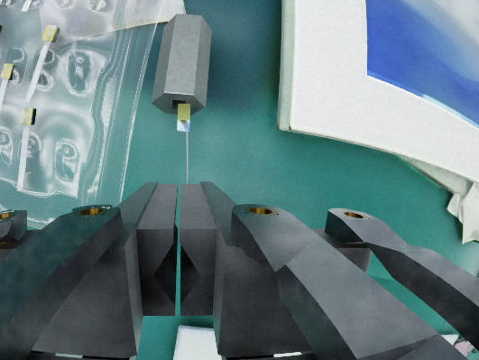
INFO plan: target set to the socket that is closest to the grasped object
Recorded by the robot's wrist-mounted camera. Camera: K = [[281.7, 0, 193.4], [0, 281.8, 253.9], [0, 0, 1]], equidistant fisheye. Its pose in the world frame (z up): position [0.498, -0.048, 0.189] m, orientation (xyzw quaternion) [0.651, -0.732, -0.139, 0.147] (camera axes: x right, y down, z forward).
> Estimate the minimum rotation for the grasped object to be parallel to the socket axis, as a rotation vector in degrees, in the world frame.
[-5, -19, -3]

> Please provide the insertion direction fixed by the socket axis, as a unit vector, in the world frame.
[0.92, -0.19, -0.35]

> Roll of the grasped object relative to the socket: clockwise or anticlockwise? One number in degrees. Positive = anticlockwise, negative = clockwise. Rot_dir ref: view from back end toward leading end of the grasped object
1

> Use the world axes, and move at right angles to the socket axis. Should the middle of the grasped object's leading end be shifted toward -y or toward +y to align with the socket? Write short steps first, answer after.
Move to the right ≈ -2.8 mm, along [-0.22, -0.98, -0.02]
Move further from the camera ≈ -1.4 mm, along [-0.34, 0.10, -0.94]
y: -2.8 × -0.98 + -1.4 × 0.1 = 2.6 mm
Final answer: +y

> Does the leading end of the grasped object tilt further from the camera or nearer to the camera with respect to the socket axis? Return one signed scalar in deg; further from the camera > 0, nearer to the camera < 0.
20

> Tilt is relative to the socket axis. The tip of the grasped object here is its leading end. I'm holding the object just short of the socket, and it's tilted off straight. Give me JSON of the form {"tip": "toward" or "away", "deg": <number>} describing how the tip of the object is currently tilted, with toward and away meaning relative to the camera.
{"tip": "away", "deg": 20}

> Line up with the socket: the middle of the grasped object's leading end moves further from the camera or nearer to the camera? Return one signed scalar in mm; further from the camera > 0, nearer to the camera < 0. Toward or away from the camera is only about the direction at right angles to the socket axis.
-1.4

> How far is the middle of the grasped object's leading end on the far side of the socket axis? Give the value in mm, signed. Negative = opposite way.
1.4

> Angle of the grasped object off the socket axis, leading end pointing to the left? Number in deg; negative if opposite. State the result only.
3
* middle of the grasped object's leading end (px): (183, 109)
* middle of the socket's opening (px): (178, 104)
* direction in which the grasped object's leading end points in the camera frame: [0.00, -0.96, 0.30]
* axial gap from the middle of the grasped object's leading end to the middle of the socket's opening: 1.3 mm
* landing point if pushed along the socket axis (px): (184, 106)
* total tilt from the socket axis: 20 degrees
